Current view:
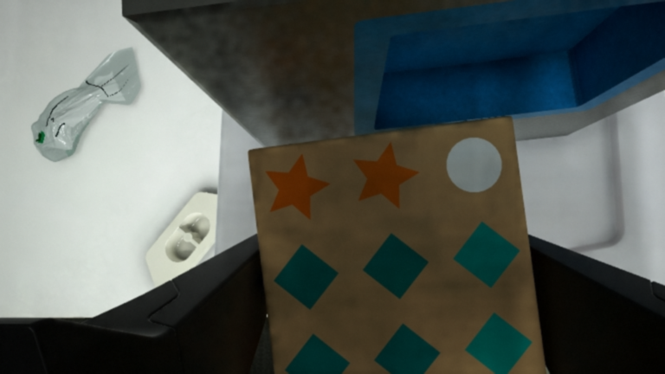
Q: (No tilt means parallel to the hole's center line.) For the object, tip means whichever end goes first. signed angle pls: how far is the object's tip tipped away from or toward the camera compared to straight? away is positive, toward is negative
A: -6°
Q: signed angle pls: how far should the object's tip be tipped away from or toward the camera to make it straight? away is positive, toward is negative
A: +6°
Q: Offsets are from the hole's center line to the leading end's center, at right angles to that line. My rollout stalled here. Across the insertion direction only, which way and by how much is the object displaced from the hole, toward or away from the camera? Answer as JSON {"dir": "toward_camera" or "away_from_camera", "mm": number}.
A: {"dir": "away_from_camera", "mm": 16.7}
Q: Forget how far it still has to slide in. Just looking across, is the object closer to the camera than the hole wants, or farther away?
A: farther away
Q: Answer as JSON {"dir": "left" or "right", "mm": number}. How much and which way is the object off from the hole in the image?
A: {"dir": "left", "mm": 35.9}
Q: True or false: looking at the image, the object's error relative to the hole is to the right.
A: False
